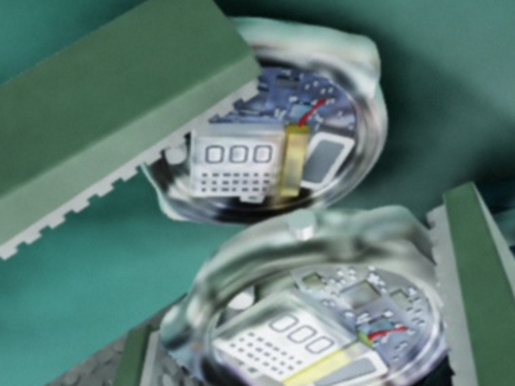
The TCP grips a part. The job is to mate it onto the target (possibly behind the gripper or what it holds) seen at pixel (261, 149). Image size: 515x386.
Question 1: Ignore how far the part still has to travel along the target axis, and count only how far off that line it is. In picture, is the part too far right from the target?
Yes
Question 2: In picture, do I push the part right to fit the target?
No
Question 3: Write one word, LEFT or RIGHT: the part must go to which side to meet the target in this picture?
LEFT
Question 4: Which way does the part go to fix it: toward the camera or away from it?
Toward the camera, 6.6 mm.
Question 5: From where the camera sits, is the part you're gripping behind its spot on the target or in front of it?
Behind
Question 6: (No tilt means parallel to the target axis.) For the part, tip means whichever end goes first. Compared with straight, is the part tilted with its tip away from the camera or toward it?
It's tilted with its tip away from the camera.
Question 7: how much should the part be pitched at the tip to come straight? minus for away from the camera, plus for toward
+4°
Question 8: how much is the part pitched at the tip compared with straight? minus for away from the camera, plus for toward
-4°
